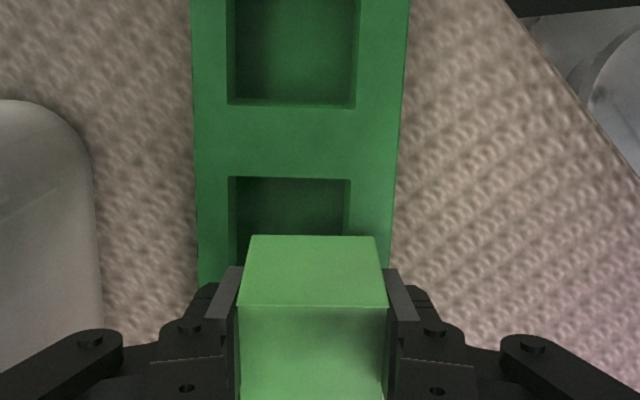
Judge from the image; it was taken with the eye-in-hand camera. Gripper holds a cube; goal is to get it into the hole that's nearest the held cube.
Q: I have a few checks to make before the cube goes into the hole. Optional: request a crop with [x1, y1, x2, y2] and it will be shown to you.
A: [130, 100, 430, 400]
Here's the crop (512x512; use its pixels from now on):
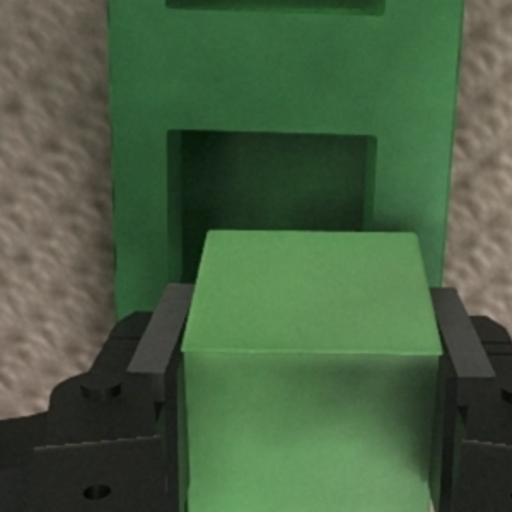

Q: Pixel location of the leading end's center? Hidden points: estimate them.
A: x=310, y=318

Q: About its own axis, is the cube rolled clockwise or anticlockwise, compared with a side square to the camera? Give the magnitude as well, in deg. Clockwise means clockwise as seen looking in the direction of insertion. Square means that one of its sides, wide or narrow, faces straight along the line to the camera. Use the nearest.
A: clockwise, 1°

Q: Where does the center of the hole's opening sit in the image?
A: x=270, y=231

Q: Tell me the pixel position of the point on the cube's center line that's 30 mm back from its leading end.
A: x=310, y=429

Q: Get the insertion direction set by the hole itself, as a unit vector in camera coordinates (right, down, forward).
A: [-0.03, -0.28, 0.96]

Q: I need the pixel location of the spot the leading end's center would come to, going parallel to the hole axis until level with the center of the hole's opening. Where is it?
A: x=310, y=297

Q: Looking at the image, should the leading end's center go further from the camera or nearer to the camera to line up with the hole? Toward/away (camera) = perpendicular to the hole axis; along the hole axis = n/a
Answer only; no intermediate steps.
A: nearer

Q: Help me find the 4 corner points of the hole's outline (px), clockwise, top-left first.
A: x=166, y=128, x=377, y=135, x=367, y=326, x=168, y=322

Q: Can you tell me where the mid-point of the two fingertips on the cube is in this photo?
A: x=311, y=354

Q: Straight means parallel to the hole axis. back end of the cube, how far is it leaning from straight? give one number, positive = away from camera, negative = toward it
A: +7°

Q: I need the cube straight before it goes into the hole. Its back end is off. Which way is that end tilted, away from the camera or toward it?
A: Away from the camera.

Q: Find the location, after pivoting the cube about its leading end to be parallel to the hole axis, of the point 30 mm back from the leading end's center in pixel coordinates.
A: x=313, y=407

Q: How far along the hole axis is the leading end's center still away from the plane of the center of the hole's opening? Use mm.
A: 9.1 mm

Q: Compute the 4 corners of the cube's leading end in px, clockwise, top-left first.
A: x=207, y=227, x=417, y=230, x=405, y=401, x=212, y=399

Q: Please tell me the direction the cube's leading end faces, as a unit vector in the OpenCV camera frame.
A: [-0.01, -0.41, 0.91]
